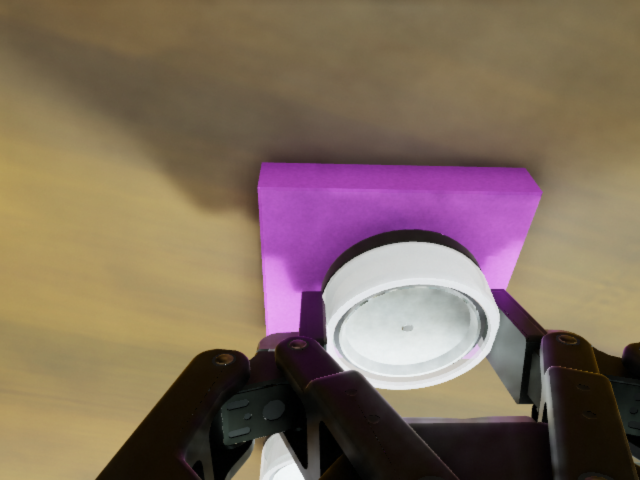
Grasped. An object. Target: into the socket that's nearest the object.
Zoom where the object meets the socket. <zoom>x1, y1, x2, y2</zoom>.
<zoom>180, 40, 530, 390</zoom>
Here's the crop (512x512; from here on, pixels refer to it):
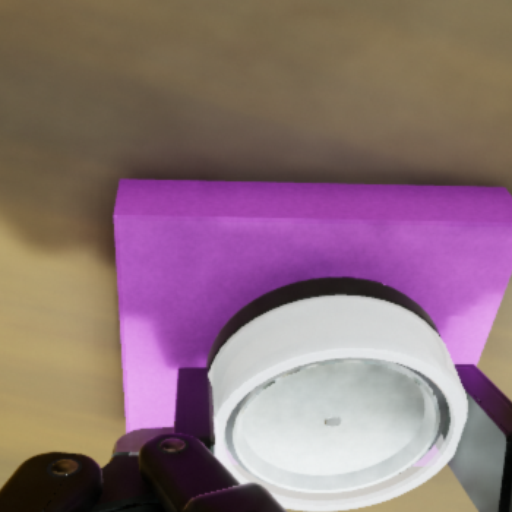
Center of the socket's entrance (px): (323, 365)
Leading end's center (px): (321, 365)
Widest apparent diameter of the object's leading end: 235 px
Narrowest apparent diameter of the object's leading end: 161 px
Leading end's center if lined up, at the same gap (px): (330, 396)
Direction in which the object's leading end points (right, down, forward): [-0.02, -0.64, 0.77]
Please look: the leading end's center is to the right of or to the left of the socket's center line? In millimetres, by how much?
0.6 mm left
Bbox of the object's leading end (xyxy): [205, 274, 439, 439]
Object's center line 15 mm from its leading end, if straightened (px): (330, 410)
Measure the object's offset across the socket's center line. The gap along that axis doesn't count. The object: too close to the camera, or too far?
Too close
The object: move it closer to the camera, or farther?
Farther
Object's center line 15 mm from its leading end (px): (331, 411)
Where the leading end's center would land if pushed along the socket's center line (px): (315, 335)
